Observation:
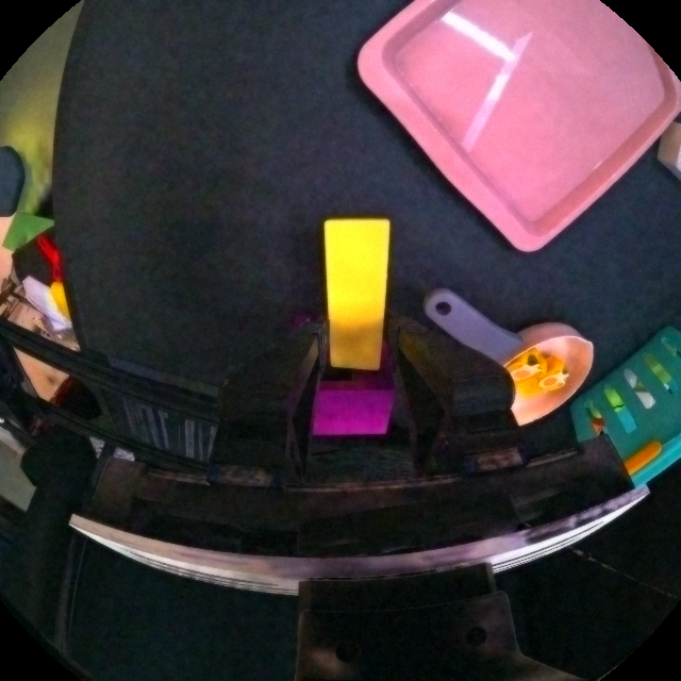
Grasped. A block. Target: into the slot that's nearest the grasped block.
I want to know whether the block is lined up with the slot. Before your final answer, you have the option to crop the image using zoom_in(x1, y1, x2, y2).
zoom_in(210, 180, 490, 460)
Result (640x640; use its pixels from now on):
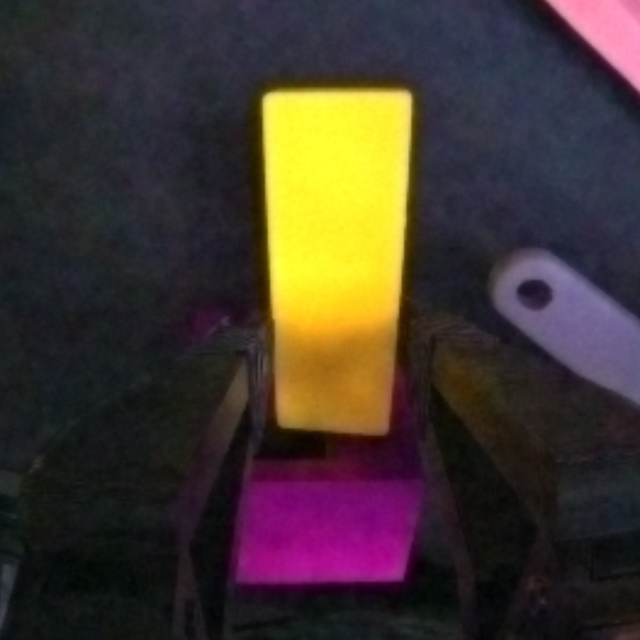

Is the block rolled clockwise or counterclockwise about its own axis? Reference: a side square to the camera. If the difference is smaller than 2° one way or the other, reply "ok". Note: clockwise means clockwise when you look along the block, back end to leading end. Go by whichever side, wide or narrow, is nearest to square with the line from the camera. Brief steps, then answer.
Across its leading end, its midline runs from (280, 415) to (388, 424)
Square to the camera, that would run from (280, 419) to (388, 421)
So it's rolled about 6° clockwise
=> clockwise

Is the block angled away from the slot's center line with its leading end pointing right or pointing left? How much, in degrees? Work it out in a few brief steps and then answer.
Leading end at (334, 420)
50 mm back along its center line: (336, 220)
If it were straight, that would be at (342, 233)
The difference has a component of 4.4 px left
At about 5.21 px/mm, that's 4.4 / 5.21 = 0.8 mm
Its back end leans asin(0.8 / 50) = 1° that way, so its leading end points right
=> 1° right

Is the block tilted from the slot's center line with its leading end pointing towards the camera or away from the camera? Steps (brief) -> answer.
Leading end at (334, 420)
50 mm back along its center line: (336, 220)
If it were straight, that would be at (342, 233)
The difference has a component of 15.3 px away from the camera
At about 2.55 px/mm, that's 15.3 / 2.55 = 6.0 mm
Its back end leans asin(6.0 / 50) = 7° that way, so its leading end points towards the camera
=> towards

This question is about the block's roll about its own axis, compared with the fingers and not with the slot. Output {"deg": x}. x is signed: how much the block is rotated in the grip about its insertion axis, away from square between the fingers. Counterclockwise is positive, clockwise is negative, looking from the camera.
{"deg": -10}

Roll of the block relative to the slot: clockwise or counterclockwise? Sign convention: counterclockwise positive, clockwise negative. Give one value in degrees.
-9

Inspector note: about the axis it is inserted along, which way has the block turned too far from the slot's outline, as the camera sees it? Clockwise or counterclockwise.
clockwise

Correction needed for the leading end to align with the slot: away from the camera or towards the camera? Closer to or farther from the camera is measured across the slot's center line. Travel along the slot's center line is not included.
towards

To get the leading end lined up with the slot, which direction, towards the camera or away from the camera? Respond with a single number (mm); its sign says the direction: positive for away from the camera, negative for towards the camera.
-4.4
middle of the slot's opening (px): (269, 439)
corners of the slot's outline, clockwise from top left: (211, 420), (328, 419), (330, 458), (207, 459)
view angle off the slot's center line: 43°
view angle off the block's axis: 51°
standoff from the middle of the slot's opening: 1.7 mm
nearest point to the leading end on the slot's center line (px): (268, 434)
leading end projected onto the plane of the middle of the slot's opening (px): (334, 425)
